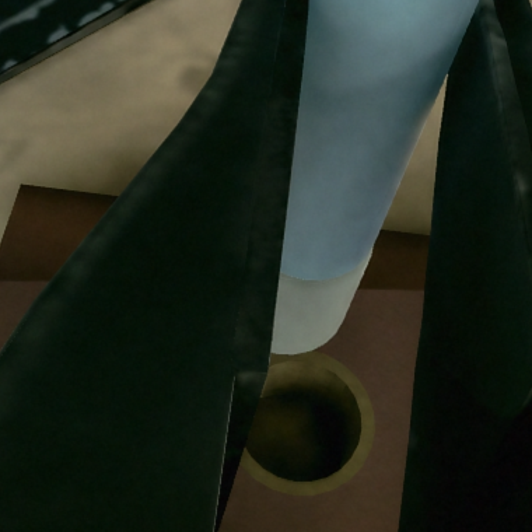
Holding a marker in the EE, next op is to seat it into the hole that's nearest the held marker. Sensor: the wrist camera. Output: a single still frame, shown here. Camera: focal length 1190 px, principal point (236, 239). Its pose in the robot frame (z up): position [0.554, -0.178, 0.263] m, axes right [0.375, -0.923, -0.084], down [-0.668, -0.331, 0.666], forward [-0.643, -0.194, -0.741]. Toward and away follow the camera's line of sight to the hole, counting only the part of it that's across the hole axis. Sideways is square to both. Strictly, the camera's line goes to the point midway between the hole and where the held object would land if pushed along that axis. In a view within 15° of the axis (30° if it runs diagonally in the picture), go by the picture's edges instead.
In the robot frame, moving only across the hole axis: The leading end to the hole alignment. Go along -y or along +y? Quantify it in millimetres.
-y, 9.5 mm
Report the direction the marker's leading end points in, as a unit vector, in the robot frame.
[-0.93, -0.22, -0.28]
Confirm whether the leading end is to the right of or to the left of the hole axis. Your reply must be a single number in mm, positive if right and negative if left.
-10.9
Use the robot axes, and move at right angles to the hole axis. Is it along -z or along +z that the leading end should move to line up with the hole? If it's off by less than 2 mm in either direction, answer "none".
+z
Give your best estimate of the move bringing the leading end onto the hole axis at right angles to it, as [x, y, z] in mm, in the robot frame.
[-0.8, -9.5, 7.7]
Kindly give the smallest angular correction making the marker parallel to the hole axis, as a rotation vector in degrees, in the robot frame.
[1, -4, 0]
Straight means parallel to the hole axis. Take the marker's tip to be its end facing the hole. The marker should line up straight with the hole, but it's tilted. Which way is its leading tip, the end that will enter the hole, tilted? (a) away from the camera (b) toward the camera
b
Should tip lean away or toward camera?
away
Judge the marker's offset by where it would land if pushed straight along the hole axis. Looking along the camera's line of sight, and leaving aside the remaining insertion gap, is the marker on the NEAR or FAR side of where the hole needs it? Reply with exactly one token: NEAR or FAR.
FAR
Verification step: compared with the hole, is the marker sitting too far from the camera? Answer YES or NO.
YES
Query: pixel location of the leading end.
(282, 302)
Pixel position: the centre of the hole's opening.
(299, 419)
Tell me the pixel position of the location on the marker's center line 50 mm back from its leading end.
(341, 123)
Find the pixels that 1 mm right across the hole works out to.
5.4
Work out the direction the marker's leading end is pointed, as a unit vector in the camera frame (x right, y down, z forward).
[-0.12, 0.51, 0.85]
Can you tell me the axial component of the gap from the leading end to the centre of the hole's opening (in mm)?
33.0 mm
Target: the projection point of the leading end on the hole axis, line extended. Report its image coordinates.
(331, 358)
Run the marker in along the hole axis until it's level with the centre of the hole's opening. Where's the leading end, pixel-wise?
(257, 370)
